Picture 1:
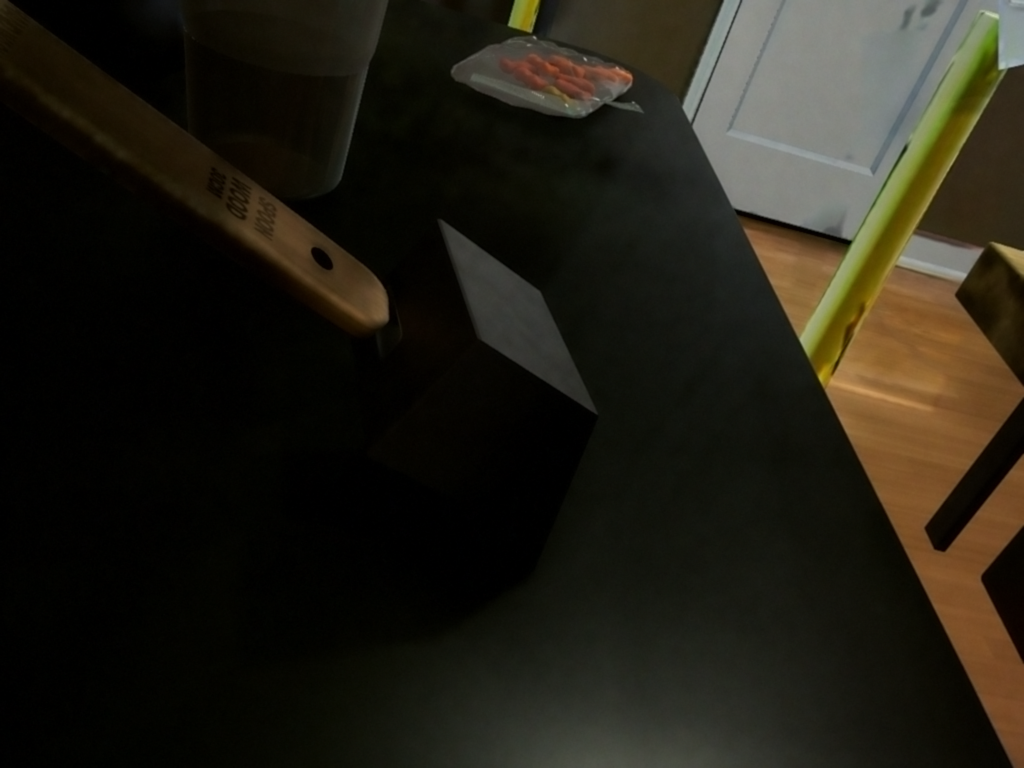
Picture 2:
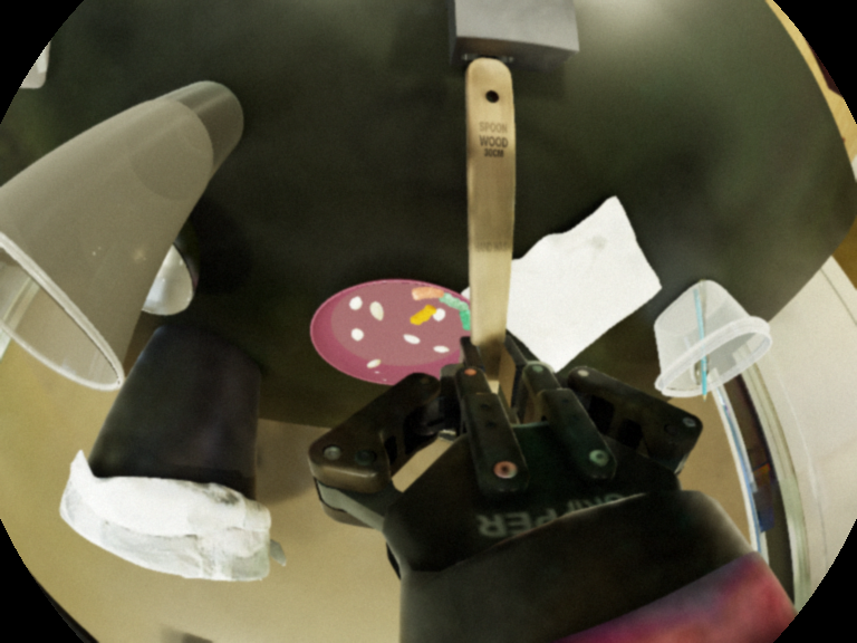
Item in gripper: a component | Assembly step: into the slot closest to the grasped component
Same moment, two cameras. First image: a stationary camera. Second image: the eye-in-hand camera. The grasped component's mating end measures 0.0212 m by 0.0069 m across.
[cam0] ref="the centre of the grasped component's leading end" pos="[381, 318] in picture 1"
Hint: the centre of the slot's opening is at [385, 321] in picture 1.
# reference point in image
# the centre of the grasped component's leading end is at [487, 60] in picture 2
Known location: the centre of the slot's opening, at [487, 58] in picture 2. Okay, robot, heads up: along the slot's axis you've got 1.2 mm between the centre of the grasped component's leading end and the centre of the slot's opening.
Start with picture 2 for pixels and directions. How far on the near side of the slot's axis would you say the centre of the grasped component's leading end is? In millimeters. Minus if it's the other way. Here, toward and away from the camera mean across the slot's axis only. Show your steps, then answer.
Picture 2: leading end at [487, 60], slot at [487, 58]
Picture 1: leading end at [381, 318], slot at [385, 321]
Let g be the gap along the axis, d the offset away from picture 2's camera, and s the offset to the right in picture 2
s ≈ -0.2 mm
In picture 2 it looks 1.1 mm out along the axis: 0.93 g + 0.37 d = 1.1
In picture 1 it looks -0.1 mm across the axis (down is positive): 0.97 d + 0.22 s = -0.1
Solving: g = 1.2 mm, d = -0.1 mm
So: 0.1

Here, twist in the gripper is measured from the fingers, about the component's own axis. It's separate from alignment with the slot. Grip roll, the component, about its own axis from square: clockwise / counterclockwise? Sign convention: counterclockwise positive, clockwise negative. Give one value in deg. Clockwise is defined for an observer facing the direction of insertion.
-8

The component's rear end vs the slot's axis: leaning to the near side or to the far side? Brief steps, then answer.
If it were straight, the component would be seen about 68° from end-on
It's seen about 64° from end-on
Its rear end leans 68 - 64 = 4° to the near side, so its leading end points to the far side
So: Near side

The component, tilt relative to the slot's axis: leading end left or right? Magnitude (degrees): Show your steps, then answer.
Leading end at [487, 60]
50 mm back along its center line: [491, 160]
If it were straight, that would be at [489, 161]
The difference has a component of 1.8 px right
At about 2.25 px/mm, that's 1.8 / 2.25 = 0.8 mm
Its rear end leans asin(0.8 / 50) = 1° that way, so its leading end points left
So: 1° left

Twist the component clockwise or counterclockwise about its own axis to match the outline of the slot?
Counterclockwise

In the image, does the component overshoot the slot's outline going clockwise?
Yes.
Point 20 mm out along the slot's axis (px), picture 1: [313, 277]
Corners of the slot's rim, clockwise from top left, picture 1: [390, 285], [401, 336], [380, 359], [370, 307]
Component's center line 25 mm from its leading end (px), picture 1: [295, 255]
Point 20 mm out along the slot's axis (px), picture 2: [489, 96]
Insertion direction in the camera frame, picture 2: [-0.02, -0.91, -0.41]
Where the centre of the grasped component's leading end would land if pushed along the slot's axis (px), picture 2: [487, 58]
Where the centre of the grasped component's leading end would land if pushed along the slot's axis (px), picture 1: [385, 320]
